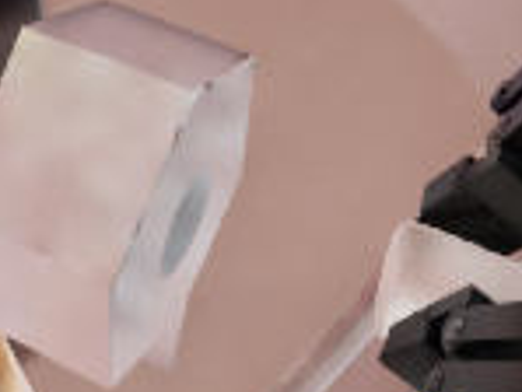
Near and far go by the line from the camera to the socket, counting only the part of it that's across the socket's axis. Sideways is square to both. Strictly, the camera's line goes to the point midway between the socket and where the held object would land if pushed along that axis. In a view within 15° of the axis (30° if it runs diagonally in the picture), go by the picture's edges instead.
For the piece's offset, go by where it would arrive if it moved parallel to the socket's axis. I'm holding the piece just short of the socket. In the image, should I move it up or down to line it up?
down
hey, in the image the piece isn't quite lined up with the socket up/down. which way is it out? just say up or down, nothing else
up
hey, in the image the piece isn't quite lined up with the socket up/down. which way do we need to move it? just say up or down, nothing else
down
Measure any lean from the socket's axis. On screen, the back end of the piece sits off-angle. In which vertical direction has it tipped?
Up
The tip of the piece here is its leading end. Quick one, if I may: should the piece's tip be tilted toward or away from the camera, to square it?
Away
